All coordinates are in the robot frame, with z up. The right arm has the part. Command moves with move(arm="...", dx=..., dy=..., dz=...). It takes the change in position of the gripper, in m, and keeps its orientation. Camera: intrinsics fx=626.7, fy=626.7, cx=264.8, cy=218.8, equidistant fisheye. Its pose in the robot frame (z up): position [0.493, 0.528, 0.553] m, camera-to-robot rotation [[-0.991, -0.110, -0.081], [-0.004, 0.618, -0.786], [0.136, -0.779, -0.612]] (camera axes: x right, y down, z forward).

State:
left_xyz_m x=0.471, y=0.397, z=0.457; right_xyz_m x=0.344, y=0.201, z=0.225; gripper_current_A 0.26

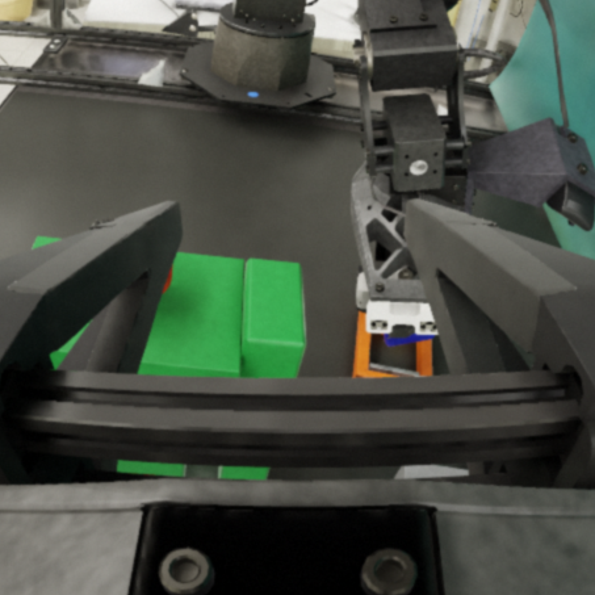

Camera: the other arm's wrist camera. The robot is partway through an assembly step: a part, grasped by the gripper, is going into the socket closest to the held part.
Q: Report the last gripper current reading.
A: 0.26 A
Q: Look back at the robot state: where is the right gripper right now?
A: x=0.344, y=0.201, z=0.225
